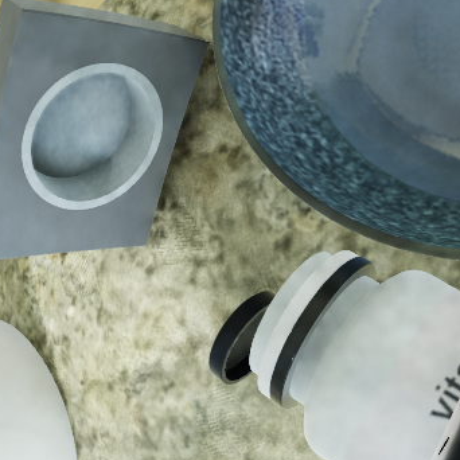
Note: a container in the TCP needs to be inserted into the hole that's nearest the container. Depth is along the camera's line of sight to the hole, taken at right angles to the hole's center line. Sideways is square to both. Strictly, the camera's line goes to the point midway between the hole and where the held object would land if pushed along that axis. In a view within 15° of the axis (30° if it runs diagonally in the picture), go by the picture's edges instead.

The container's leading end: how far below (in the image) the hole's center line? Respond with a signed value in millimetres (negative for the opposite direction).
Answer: -2.7
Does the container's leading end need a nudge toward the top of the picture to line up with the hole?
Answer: no
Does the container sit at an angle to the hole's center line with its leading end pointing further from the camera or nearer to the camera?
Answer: nearer
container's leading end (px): (292, 313)
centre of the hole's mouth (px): (95, 139)
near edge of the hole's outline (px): (53, 97)
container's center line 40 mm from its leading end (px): (433, 401)
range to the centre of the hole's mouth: 23.0 cm
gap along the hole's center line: 122.0 mm
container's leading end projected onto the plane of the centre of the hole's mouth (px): (98, 132)
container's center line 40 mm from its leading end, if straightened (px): (411, 418)
